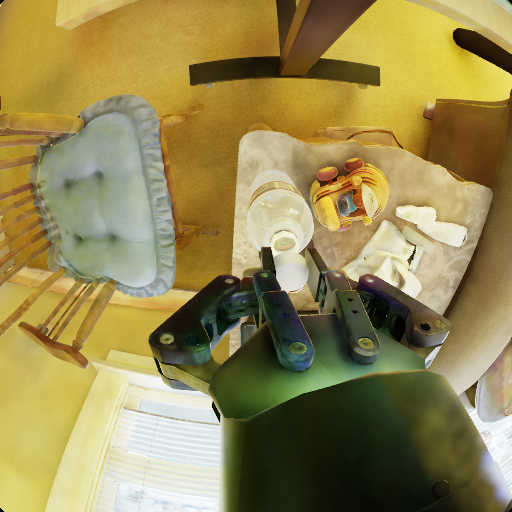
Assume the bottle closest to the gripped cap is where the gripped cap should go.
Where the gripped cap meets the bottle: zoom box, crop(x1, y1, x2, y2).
crop(230, 210, 330, 310)
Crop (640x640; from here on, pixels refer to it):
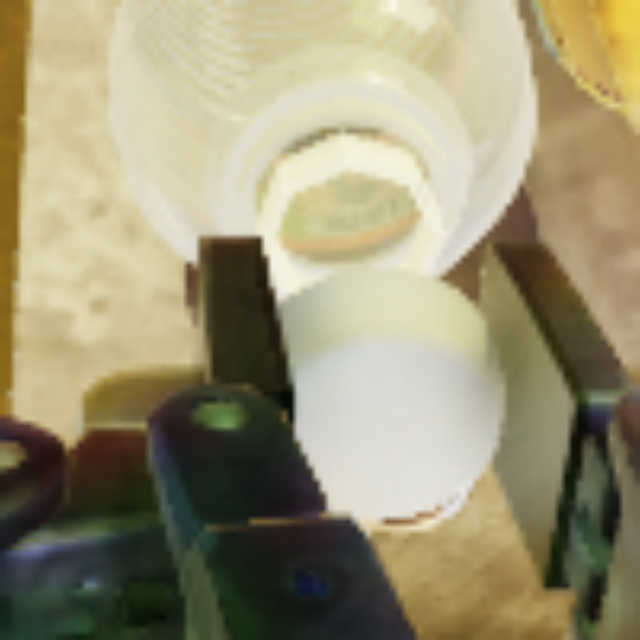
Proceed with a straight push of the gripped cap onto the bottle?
Not yet. Tilt the gripped cap's rear end 6° closer to the camera, pivoting on its leading end. Shift the gripped cap 3.7 mm closer to the camera. Then guide it straight on.
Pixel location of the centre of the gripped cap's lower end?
(368, 370)
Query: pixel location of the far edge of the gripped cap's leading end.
(387, 463)
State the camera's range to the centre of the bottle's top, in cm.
19.4 cm
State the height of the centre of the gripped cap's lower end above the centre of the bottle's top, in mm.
23.1 mm
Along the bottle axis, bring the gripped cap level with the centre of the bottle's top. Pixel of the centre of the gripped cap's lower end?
(349, 270)
